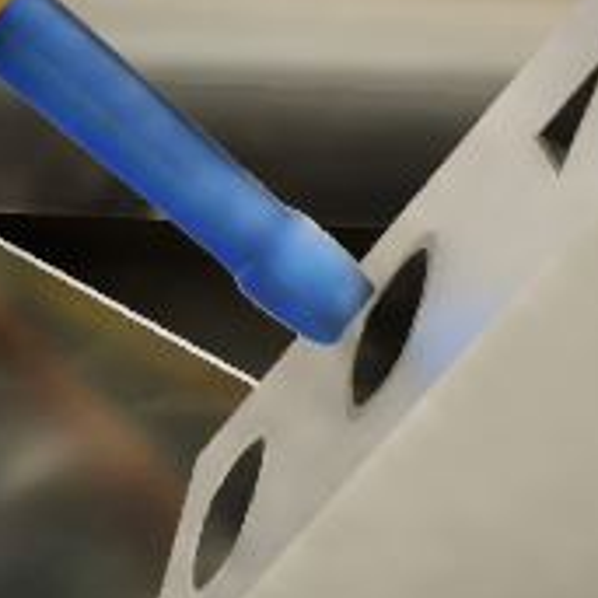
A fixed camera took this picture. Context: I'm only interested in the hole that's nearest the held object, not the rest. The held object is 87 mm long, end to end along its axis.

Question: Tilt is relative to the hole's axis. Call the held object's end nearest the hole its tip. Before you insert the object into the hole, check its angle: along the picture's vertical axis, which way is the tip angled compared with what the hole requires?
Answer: Down
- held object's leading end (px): (359, 323)
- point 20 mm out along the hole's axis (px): (127, 190)
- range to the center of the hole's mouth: 23.5 cm
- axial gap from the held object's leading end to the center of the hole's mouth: 2 mm
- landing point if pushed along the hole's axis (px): (383, 336)
